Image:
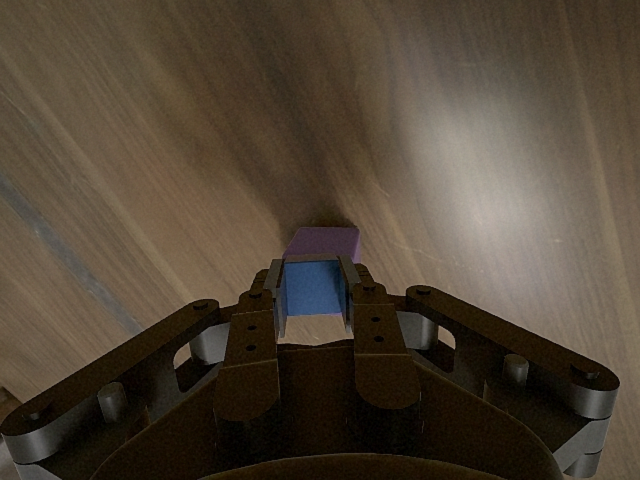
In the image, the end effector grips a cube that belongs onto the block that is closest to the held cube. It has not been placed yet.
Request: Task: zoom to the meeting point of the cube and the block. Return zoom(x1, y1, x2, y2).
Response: zoom(210, 200, 380, 370)
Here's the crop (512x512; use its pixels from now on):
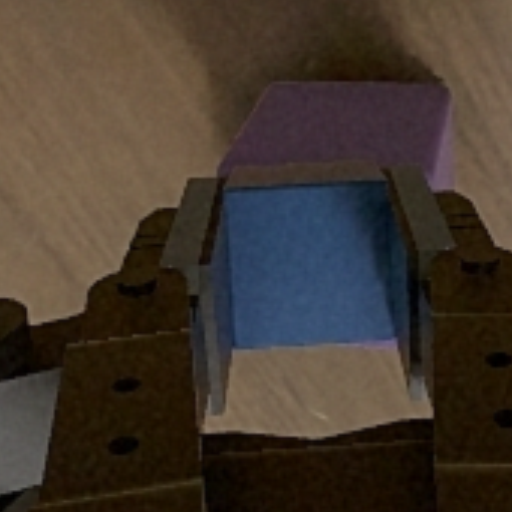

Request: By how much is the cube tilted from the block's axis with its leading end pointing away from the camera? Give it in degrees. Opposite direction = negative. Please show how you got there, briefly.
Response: Leading end at (307, 232)
20 mm back along its center line: (309, 258)
If it were straight, that would be at (280, 300)
The difference has a component of 42.0 px nearer to the camera
At about 5.07 px/mm, that's 42.0 / 5.07 = 8.3 mm
Its back end leans asin(8.3 / 20) = 25° that way, so its leading end points further from the camera
Final answer: 25

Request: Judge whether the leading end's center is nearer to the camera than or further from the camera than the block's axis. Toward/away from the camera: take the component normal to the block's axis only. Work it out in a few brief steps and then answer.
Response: Leading end at (307, 232), block at (327, 264)
Gap along the axis ≈ 9.8 mm
Pushed straight on, it lands at (319, 203)
Its miss has a component of 53.5 px nearer to the camera
Scale that way ≈ 4.37 px/mm
Offset = 53.5 / 4.37 = 12.2 mm
Final answer: Nearer

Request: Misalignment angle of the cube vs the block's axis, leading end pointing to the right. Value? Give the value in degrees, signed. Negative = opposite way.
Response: -6

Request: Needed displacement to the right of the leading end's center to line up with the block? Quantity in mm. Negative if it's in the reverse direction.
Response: 5.4

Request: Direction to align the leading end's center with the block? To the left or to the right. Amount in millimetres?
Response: Right, 5.4 mm
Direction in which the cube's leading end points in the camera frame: [-0.04, -0.09, 1.00]
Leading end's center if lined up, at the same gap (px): (316, 294)
